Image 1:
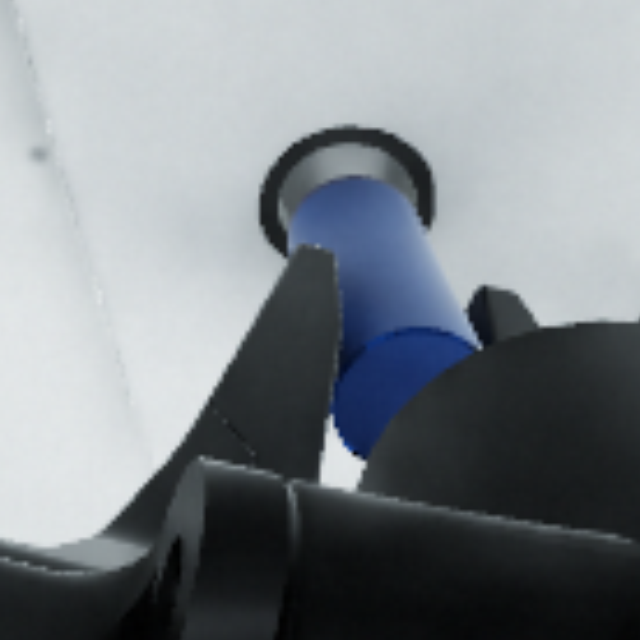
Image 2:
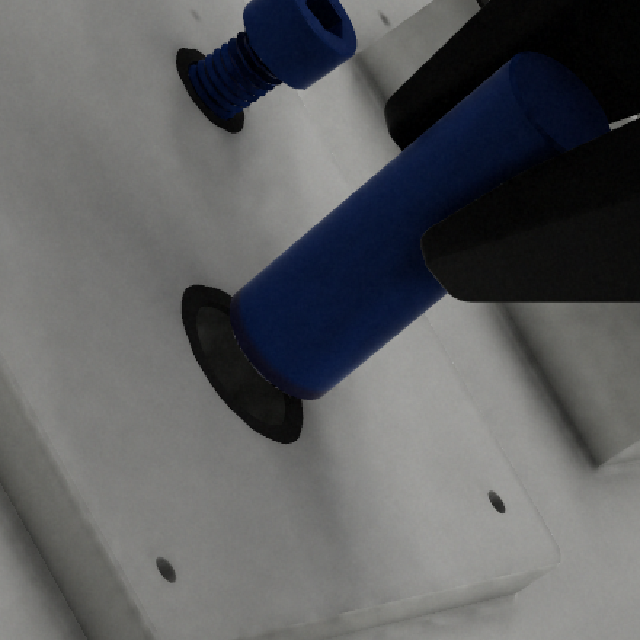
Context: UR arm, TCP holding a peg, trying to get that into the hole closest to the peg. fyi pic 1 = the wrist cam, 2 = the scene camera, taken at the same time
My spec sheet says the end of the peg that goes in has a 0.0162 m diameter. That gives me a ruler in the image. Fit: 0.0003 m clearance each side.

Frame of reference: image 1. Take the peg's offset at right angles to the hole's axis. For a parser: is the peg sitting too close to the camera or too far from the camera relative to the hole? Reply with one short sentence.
It is too far from the camera.
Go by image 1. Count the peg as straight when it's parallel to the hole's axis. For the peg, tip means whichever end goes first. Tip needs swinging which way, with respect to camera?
Toward the camera.
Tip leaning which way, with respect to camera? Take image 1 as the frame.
Away from the camera.
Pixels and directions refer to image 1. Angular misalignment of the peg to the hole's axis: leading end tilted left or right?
Left
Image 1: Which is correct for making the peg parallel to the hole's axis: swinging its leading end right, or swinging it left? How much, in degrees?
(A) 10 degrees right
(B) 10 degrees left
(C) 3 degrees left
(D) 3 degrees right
D
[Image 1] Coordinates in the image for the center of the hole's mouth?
(347, 205)
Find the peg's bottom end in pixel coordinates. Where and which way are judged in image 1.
(353, 235)
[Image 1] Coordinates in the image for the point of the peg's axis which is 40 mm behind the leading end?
(401, 361)
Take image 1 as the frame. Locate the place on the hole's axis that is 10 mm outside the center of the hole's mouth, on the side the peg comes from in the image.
(354, 241)
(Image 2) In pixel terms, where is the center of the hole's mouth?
(243, 363)
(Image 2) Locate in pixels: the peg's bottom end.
(277, 345)
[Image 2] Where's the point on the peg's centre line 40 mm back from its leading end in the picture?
(504, 154)
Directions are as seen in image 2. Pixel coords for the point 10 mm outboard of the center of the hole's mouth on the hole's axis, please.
(307, 320)
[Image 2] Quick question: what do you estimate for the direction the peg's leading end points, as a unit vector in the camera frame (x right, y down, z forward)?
[-0.63, 0.56, 0.53]
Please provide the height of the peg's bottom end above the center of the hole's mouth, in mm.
4 mm
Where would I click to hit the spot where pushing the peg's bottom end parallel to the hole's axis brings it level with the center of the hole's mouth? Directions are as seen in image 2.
(252, 363)
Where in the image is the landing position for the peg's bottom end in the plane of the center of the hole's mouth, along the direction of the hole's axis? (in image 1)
(350, 220)
